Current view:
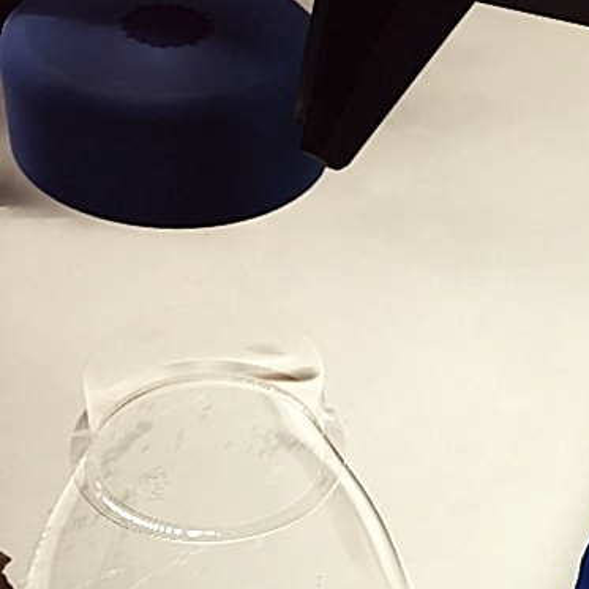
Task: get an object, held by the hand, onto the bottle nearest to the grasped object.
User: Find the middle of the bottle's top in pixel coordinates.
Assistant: [209, 442]
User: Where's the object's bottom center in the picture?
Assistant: [174, 143]
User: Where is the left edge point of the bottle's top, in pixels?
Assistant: [67, 449]
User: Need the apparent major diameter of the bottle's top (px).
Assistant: 277
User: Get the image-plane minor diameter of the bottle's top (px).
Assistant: 176
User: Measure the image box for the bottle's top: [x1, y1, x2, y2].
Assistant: [69, 358, 346, 536]
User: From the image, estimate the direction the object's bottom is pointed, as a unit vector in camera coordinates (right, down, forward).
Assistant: [-0.13, 0.70, 0.70]
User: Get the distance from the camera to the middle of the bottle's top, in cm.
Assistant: 20.4 cm
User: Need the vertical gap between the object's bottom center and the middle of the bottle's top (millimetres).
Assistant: 41.0
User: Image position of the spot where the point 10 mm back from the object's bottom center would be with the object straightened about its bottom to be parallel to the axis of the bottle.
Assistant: [167, 53]
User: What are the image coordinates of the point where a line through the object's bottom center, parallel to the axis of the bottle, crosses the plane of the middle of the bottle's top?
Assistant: [197, 448]
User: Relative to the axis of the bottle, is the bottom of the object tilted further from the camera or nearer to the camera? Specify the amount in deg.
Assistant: 0.6° further
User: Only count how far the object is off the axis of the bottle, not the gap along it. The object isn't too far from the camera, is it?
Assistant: No, it isn't.
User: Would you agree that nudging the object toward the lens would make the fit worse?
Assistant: Yes
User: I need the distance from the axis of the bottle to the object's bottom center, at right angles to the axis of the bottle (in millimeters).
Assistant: 1.8
